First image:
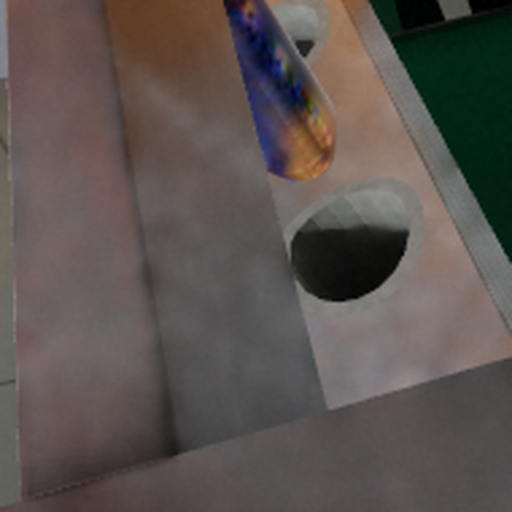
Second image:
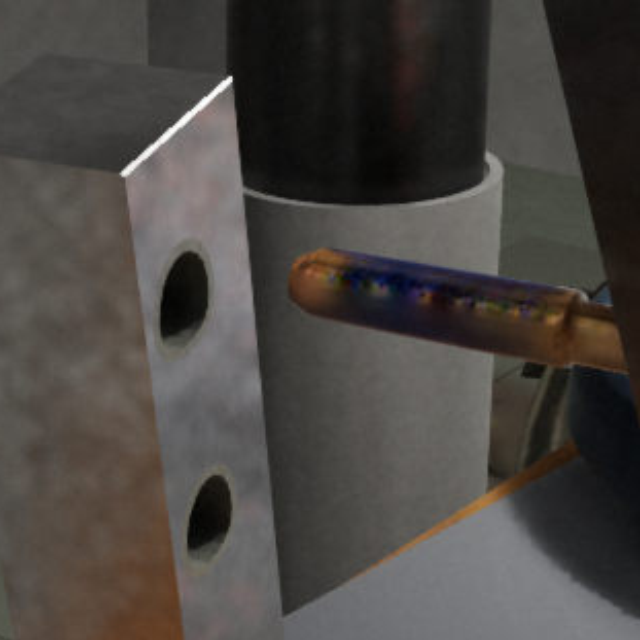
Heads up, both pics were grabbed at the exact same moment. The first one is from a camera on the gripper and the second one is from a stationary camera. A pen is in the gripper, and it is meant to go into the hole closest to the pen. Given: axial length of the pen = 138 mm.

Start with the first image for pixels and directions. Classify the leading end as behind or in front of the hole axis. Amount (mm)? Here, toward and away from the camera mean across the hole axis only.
in front, 11.9 mm
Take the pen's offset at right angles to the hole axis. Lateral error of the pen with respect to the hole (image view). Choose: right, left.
Right
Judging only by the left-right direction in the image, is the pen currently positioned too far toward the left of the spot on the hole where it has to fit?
No
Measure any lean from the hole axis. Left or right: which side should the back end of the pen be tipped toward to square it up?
Left
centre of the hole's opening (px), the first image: (348, 241)
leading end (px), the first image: (306, 156)
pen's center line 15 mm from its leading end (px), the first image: (246, 66)
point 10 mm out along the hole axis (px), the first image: (310, 191)
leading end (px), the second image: (299, 280)
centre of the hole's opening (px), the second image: (184, 303)
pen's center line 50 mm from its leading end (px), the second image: (596, 338)
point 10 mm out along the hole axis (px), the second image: (237, 312)
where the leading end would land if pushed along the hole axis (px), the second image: (165, 257)
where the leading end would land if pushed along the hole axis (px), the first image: (404, 288)
